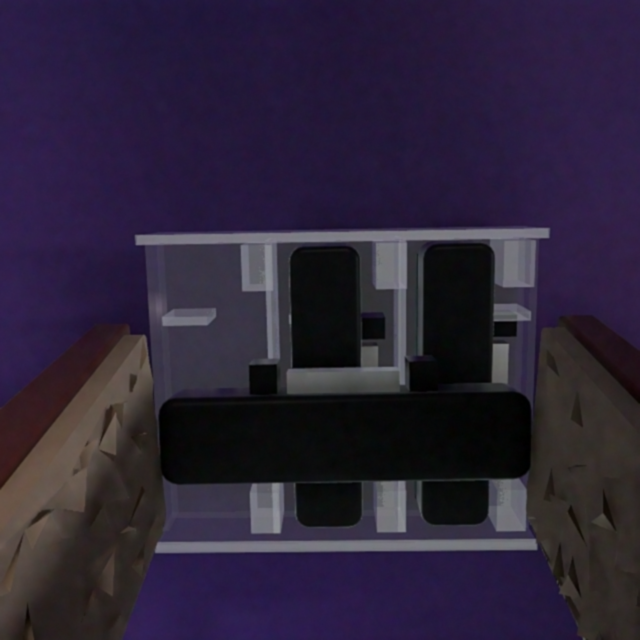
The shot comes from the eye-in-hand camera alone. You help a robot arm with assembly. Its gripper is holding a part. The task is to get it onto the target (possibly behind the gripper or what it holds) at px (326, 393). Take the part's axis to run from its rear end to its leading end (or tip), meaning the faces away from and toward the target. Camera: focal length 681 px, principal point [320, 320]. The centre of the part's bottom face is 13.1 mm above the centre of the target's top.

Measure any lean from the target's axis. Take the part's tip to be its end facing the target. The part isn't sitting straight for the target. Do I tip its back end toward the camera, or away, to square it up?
Away
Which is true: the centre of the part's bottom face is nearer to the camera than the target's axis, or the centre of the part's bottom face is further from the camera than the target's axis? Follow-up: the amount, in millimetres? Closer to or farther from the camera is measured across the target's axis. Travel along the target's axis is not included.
1.6 mm nearer
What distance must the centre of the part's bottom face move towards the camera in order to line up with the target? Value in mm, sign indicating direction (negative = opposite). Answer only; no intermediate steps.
-1.6
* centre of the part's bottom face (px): [343, 411]
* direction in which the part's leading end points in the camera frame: [0.02, -0.08, 1.00]
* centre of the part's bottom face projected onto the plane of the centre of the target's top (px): [341, 381]
